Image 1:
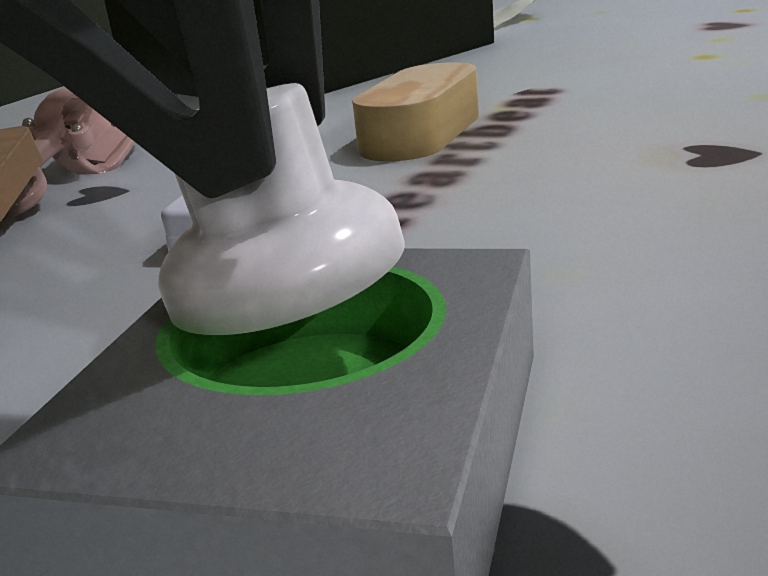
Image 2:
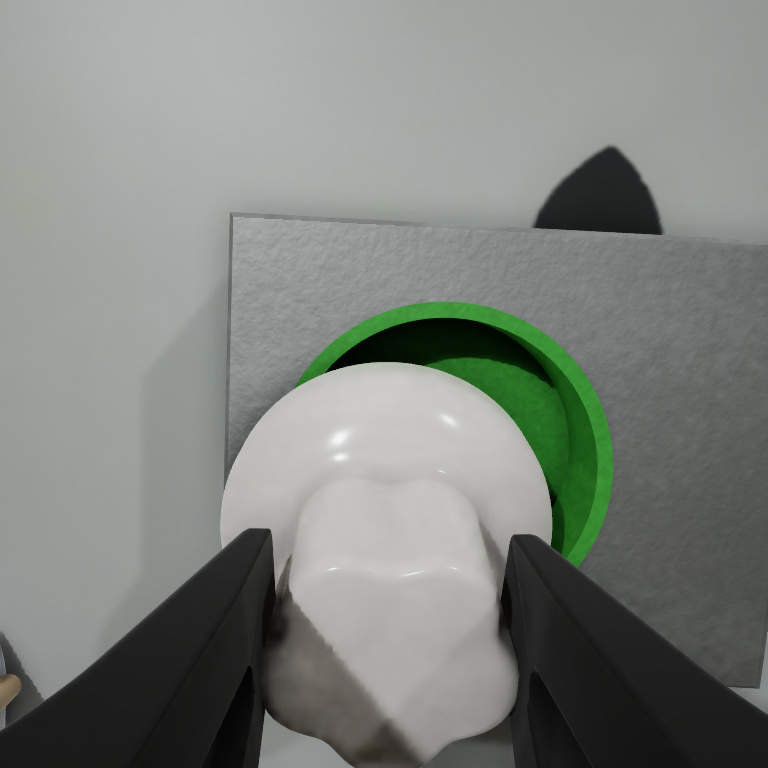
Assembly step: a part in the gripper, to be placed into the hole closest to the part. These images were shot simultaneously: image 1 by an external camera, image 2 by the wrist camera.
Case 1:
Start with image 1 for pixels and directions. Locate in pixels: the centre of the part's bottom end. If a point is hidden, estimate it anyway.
[287, 276]
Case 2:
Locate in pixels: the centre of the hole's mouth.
[301, 318]
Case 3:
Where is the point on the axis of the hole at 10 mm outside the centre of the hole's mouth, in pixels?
[294, 271]
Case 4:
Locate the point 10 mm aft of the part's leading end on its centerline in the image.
[272, 231]
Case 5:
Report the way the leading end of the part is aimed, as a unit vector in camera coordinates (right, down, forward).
[0.26, 0.89, 0.38]
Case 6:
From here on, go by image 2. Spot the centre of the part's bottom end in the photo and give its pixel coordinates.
[386, 511]
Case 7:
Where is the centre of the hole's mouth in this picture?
[442, 472]
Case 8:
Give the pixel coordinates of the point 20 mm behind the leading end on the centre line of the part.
[387, 585]
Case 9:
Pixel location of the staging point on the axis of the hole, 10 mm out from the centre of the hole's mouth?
[448, 490]
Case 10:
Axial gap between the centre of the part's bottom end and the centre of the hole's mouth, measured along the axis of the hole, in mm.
4.9 mm
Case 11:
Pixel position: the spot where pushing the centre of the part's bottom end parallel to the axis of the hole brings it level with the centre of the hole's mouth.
[386, 501]
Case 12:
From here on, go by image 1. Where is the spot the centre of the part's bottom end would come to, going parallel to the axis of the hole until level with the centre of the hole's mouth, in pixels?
[291, 297]
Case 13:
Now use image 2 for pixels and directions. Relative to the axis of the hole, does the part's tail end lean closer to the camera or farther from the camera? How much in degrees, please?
10 degrees farther
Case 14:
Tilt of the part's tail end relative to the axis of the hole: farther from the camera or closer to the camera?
farther
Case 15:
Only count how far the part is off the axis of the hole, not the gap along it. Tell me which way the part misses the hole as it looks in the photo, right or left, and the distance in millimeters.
Left, 10.0 millimeters
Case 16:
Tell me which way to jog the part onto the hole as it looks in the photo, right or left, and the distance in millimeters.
Right, 10.0 millimeters
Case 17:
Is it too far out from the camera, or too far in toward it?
Too far out from the camera, 3.7 mm.
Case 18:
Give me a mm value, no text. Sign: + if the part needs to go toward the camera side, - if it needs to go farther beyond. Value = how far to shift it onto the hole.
3.7
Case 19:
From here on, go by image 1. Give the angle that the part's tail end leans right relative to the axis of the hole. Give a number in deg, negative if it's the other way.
-9
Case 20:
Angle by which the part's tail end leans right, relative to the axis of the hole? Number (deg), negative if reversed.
-9
